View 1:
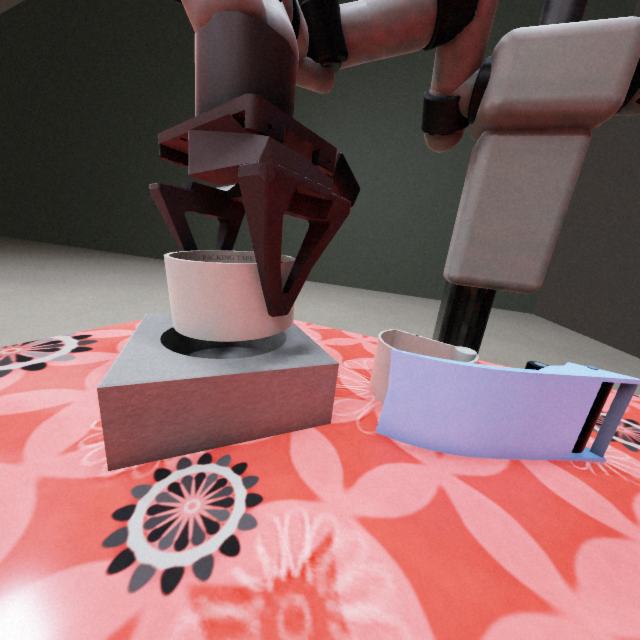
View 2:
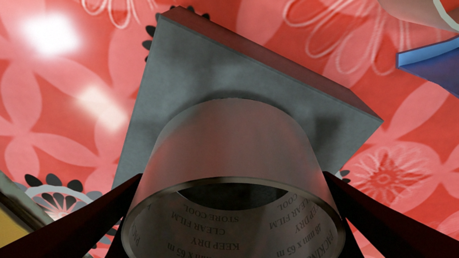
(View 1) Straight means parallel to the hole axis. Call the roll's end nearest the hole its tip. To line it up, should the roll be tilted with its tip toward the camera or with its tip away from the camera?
Tilt it 3° with its tip toward the camera.
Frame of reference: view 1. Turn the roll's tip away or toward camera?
toward
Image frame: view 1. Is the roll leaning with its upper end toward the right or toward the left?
Its upper end is leaning toward the left.
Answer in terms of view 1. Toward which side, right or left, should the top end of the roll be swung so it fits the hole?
right
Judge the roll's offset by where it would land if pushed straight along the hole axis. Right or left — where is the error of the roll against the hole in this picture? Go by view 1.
Right
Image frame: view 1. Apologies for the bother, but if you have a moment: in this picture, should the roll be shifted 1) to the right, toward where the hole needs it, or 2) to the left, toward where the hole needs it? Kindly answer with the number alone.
2
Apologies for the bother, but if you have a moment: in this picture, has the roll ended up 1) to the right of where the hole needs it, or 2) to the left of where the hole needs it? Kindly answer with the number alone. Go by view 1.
1
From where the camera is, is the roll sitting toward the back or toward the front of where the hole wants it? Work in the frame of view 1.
back
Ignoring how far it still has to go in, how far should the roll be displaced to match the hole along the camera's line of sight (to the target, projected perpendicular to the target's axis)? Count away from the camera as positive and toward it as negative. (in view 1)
-4 mm
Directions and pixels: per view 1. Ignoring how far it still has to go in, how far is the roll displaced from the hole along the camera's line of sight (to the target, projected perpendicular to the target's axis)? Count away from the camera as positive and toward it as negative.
+4 mm
